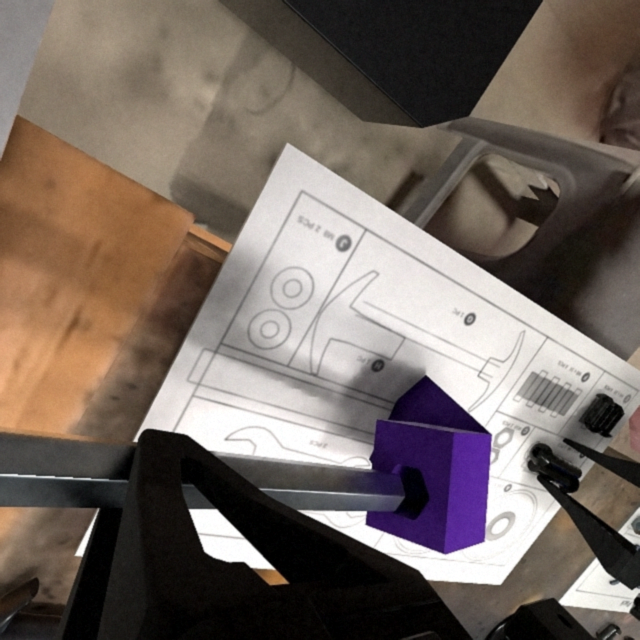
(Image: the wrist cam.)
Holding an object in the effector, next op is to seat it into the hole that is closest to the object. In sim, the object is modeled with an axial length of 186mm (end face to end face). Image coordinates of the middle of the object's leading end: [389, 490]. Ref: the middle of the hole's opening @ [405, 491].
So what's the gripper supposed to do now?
Swing the object's rear end 5 deg down in the image, pivoting on its leading end. Move the object 0.7 cm towards the camera. Then slide it straight in.
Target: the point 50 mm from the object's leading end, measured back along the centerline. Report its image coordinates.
[315, 486]
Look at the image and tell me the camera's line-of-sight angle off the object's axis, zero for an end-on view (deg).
34 deg
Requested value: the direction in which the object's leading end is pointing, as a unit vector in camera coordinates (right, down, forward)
[0.67, 0.29, 0.68]
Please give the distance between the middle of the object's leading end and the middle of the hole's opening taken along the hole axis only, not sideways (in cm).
0.4 cm
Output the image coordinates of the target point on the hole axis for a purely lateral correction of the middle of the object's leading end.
[401, 491]
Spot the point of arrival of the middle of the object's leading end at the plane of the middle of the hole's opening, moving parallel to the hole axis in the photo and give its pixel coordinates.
[393, 490]
